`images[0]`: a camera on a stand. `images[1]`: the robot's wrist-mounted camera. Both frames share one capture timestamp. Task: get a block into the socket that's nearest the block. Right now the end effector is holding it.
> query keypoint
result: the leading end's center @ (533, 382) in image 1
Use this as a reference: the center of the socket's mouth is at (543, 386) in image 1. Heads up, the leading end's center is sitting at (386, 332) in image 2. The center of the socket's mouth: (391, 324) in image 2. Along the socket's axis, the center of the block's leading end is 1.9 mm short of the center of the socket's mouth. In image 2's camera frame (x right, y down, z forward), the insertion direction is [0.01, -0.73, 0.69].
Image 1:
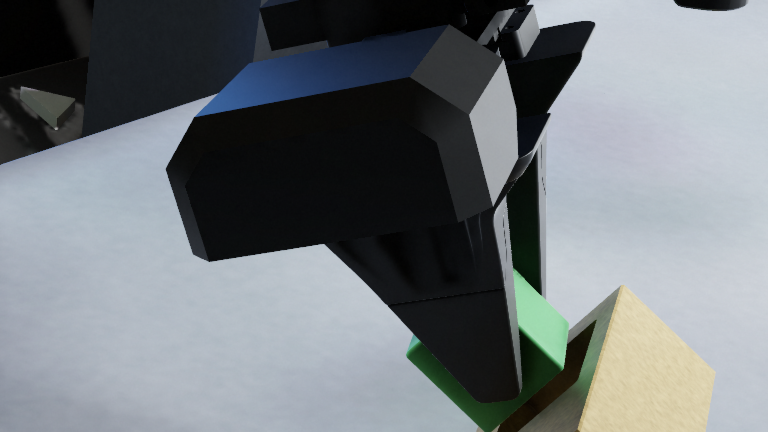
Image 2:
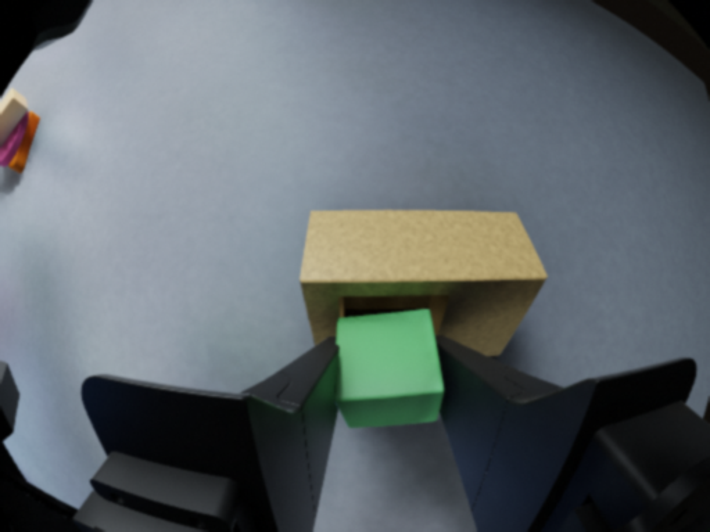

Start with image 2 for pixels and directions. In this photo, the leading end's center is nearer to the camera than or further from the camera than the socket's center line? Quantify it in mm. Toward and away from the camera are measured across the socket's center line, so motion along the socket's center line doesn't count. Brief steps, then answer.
Image 2: leading end at (386, 332), socket at (391, 324)
Image 1: leading end at (533, 382), socket at (543, 386)
Let g be the gap along the axis, d the offset away from image 2's camera, and s the offset to the right in image 2
s ≈ -2.0 mm
In image 2 it looks 2.6 mm out along the axis: 0.84 g + 0.55 d + 0.01 s = 2.6
In image 1 it looks 1.0 mm across the axis (down is positive): 0.94 d + 0.35 s = 1.0
Solving: g = 1.9 mm, d = 1.8 mm
Answer: 1.8 mm further

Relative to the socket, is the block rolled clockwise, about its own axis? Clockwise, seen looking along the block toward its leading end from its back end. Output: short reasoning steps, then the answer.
Across its leading end, its midline runs from (344, 335) to (427, 327)
Matched to the socket, that would run from (344, 332) to (427, 330)
So it's rolled about 7° anticlockwise
Answer: No

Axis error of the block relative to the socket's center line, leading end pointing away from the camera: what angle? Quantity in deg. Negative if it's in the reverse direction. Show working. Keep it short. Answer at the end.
If it were straight, the block would be seen about 58° from end-on
It's seen about 57° from end-on
Its back end leans 58 - 57 = 1° nearer to the camera, so its leading end points further from the camera
Answer: 1

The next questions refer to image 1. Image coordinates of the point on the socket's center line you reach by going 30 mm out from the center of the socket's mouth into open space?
(454, 302)

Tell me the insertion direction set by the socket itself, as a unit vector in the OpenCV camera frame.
[0.72, 0.68, 0.09]

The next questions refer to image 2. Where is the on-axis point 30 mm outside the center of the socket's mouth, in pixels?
(397, 408)

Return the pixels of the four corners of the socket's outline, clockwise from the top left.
(338, 296), (450, 294), (433, 345), (342, 347)

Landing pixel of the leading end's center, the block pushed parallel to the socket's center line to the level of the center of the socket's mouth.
(385, 327)

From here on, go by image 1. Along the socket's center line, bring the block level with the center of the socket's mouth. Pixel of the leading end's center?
(539, 387)
